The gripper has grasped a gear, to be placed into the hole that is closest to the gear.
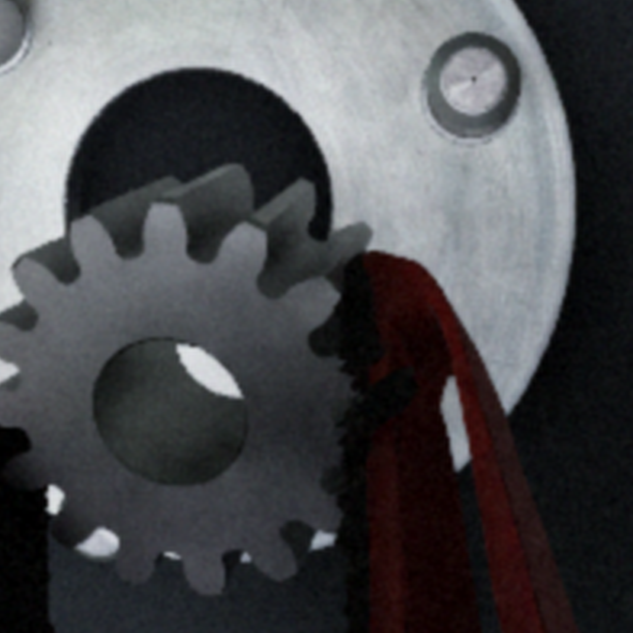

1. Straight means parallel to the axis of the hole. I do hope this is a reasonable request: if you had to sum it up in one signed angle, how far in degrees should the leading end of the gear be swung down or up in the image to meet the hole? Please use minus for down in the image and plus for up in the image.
-8°

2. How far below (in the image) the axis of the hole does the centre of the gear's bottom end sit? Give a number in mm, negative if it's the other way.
+14

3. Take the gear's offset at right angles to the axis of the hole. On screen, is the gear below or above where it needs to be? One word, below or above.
below
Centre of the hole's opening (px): (192, 207)
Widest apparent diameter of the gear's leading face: 346 px
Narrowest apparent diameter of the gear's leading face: 319 px
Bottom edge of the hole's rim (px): (192, 345)
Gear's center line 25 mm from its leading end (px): (168, 413)
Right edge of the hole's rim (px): (332, 206)
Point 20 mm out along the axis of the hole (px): (159, 210)
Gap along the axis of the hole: 55 mm
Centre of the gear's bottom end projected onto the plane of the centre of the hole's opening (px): (306, 287)
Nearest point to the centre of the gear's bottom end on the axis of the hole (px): (74, 217)
